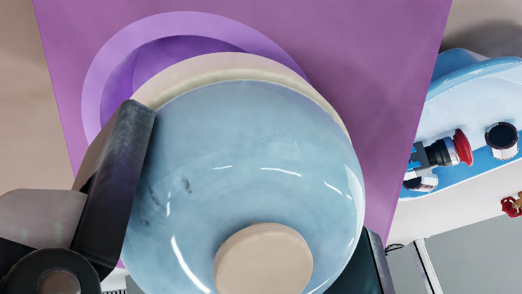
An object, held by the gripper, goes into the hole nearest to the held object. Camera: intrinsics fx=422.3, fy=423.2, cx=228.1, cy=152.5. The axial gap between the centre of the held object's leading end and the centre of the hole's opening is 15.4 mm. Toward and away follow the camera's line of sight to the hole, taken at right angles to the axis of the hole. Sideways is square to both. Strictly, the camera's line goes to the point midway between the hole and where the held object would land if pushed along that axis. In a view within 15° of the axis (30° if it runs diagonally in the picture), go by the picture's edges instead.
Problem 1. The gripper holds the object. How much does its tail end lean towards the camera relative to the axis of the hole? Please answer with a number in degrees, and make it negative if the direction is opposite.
16

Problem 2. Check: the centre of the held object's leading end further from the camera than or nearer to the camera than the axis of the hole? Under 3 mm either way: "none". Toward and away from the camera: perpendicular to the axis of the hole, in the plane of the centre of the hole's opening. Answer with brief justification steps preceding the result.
Leading end at (224, 168), hole at (198, 139)
Gap along the axis ≈ 15.4 mm
Pushed straight in, it lands at (235, 141)
Its miss has a component of 14.1 px nearer to the camera
Scale that way ≈ 2.61 px/mm
Offset = 14.1 / 2.61 = 5.4 mm
Answer: Nearer

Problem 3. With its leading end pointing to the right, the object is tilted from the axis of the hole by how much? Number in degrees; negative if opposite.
-18
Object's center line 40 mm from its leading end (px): (258, 257)
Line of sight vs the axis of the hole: 34°
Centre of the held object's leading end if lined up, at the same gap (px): (184, 166)
